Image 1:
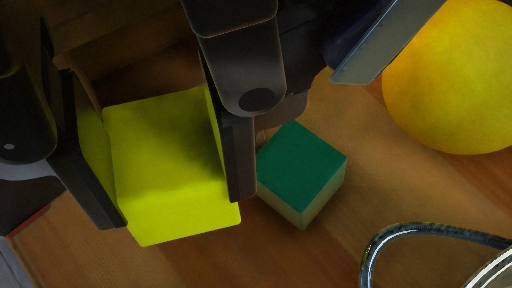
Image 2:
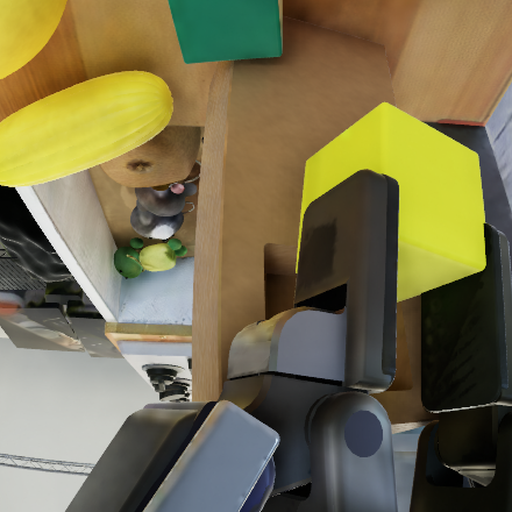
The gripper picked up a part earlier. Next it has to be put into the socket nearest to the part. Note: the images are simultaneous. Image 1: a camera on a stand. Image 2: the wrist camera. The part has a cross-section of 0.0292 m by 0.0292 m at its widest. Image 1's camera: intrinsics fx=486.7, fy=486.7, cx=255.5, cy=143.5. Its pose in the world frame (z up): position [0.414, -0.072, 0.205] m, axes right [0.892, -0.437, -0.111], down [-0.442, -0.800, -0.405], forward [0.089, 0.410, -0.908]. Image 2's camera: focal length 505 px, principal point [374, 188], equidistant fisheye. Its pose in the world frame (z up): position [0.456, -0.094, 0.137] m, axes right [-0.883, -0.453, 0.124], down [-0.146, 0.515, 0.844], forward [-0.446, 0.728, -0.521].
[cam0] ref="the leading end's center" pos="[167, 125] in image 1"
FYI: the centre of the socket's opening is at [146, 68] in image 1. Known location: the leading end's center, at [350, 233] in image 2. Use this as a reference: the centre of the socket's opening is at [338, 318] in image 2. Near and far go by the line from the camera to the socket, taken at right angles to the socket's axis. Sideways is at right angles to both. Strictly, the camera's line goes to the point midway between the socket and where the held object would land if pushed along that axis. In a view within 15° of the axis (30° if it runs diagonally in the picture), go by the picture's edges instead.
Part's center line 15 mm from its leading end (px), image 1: [174, 169]
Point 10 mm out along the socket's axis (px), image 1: [159, 97]
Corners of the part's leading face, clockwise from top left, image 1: [100, 106], [210, 82], [222, 140], [130, 161]
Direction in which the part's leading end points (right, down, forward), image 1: [-0.23, -0.83, 0.51]
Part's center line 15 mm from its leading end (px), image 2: [392, 210]
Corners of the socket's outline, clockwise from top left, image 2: [263, 242], [394, 257], [413, 389], [268, 392]
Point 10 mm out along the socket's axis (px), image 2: [357, 304]
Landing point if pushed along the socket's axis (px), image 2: [339, 244]
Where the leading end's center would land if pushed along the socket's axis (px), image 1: [159, 107]

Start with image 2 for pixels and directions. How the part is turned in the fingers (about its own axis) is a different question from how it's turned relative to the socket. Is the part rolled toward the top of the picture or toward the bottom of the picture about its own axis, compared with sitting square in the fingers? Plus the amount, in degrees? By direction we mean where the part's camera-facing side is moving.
1 degree down

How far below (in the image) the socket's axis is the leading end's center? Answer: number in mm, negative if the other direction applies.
-13

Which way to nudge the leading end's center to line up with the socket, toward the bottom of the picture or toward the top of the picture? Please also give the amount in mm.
13 mm down

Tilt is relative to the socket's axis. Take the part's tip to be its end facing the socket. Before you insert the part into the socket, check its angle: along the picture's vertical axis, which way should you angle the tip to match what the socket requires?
Down

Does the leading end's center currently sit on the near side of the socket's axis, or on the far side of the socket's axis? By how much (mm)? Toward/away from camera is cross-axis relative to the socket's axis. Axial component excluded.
15 mm to the far side

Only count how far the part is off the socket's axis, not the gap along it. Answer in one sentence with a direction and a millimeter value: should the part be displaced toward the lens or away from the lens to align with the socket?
It should be displaced 15 mm toward the lens.

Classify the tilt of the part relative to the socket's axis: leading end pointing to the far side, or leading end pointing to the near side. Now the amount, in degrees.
5 degrees to the near side

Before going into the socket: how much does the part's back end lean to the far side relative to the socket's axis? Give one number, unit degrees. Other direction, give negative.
5

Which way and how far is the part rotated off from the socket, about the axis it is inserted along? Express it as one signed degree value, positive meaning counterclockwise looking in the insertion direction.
-5°

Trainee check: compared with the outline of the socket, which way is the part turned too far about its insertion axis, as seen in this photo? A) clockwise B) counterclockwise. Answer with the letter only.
A
